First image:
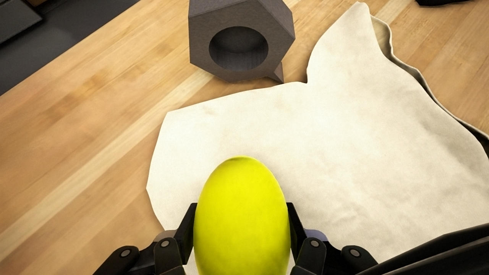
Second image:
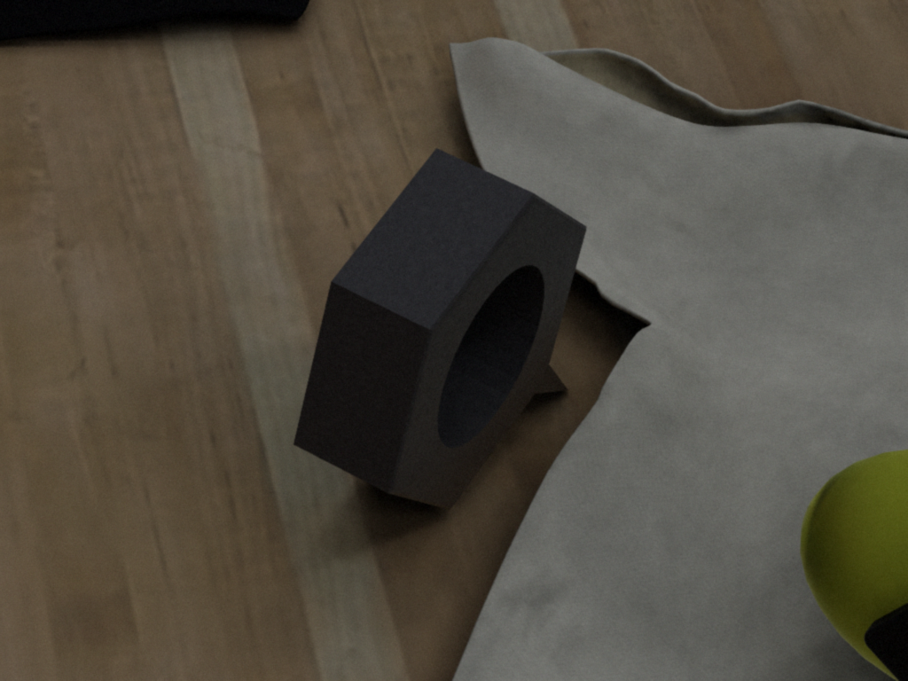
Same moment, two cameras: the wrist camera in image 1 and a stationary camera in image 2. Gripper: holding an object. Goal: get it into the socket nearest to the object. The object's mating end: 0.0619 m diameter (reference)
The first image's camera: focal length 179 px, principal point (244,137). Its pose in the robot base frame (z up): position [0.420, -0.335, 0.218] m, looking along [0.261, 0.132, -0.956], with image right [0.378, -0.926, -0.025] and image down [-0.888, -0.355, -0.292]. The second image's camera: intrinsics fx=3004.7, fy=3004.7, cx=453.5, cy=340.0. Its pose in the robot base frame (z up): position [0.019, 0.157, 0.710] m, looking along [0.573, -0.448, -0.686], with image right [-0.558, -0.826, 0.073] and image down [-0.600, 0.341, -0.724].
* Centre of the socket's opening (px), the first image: (238,52)
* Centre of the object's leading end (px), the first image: (240,156)
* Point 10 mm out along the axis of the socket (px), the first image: (238,60)
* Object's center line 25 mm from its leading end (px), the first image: (241,185)
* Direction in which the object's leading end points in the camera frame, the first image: [-0.03, -0.93, 0.37]
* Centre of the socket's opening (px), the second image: (491,357)
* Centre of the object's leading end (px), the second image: (809,512)
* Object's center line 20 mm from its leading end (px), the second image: (869,537)
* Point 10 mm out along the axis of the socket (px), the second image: (519,370)
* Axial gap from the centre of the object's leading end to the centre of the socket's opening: 112.2 mm
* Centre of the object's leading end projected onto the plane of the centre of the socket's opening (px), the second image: (491,357)
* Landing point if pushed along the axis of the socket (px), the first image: (238,52)
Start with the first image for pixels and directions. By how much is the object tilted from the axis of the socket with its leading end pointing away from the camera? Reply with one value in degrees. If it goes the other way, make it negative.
5
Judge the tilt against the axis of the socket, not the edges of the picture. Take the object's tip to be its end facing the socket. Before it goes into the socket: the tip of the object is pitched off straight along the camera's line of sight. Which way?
Away from the lens
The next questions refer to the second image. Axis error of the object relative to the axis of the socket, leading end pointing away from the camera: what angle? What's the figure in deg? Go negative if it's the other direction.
3
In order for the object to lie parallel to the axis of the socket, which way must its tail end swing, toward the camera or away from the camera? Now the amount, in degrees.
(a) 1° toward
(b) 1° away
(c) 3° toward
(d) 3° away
d
